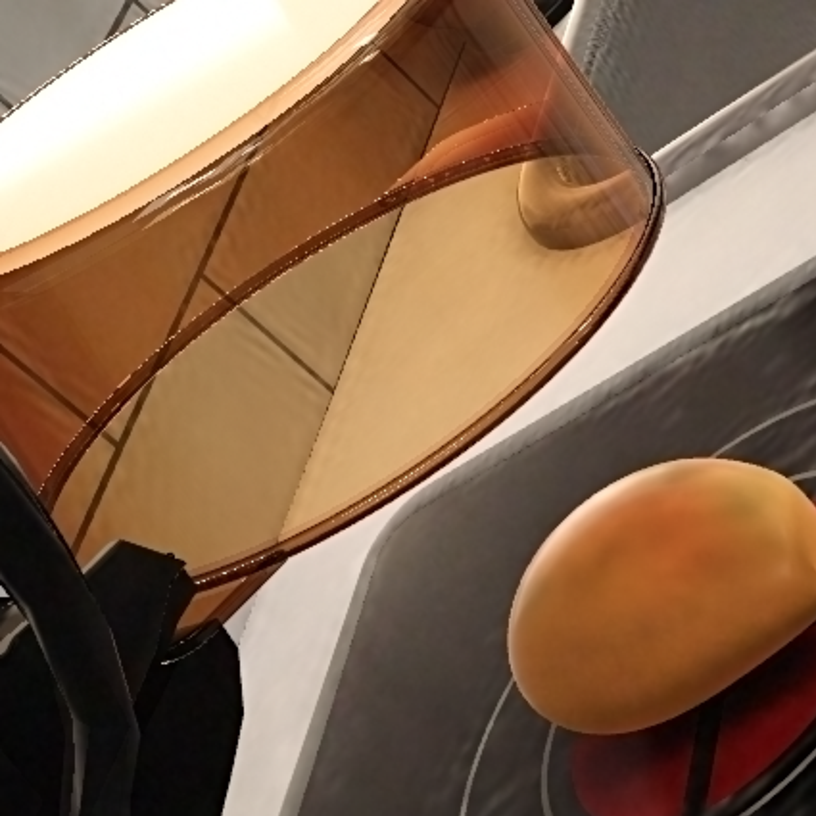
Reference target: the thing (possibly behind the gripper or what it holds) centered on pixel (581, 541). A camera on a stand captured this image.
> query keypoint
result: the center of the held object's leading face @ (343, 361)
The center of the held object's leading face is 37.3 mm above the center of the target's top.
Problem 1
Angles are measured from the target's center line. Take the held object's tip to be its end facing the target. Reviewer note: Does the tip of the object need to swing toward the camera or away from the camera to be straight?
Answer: The tip needs to swing 2° toward the camera.
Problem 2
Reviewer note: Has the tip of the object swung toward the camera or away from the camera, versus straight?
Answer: The tip has swung 2° away from the camera.
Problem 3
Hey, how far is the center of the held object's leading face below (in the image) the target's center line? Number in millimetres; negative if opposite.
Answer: +3
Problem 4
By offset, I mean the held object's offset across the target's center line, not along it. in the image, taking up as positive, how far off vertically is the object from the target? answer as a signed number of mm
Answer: -3 mm
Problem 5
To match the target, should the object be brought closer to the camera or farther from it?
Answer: Closer
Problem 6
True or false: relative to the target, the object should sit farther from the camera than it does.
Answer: False
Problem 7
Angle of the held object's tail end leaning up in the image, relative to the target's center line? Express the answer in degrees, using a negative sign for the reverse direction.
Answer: +13
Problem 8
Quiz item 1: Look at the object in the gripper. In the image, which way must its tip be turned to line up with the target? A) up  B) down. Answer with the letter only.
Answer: A
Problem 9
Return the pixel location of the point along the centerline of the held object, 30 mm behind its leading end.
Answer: (197, 147)
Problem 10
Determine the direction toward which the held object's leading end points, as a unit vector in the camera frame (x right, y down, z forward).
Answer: [0.48, 0.76, 0.43]
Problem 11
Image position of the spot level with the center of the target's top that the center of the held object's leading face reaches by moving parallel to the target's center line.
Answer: (561, 556)
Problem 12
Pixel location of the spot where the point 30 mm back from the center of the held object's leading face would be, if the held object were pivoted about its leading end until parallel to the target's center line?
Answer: (148, 188)
